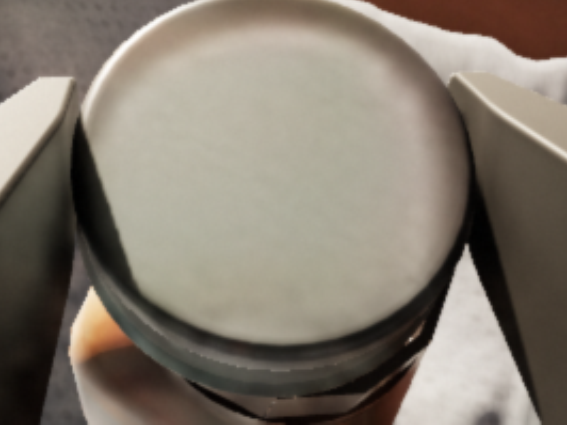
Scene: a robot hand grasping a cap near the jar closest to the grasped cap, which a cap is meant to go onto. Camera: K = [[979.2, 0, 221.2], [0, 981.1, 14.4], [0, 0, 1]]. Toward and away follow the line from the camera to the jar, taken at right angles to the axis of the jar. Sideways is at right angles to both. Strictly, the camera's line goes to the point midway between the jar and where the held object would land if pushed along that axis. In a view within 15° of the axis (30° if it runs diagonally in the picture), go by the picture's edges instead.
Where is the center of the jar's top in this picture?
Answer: [299, 233]

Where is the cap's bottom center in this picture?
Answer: [264, 202]

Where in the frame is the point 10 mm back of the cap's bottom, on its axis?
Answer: [272, 162]

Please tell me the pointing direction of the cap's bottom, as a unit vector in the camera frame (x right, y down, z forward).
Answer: [-0.05, 0.57, 0.82]

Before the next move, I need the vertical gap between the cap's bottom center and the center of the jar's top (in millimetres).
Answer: 2.0 mm

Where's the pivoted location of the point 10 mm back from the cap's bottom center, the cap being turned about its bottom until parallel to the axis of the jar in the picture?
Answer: [278, 164]

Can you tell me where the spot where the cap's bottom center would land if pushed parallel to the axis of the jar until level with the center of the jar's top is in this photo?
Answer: [261, 209]

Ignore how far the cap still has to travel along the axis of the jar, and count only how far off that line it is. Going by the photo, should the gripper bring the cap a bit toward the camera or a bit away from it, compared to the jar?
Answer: A bit toward the camera, 0.8 mm.

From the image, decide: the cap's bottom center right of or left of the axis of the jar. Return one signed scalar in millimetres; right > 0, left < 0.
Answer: -4.9

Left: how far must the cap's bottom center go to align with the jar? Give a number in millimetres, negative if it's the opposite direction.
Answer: -4.9

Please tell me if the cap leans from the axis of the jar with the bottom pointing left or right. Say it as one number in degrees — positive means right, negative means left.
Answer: 4
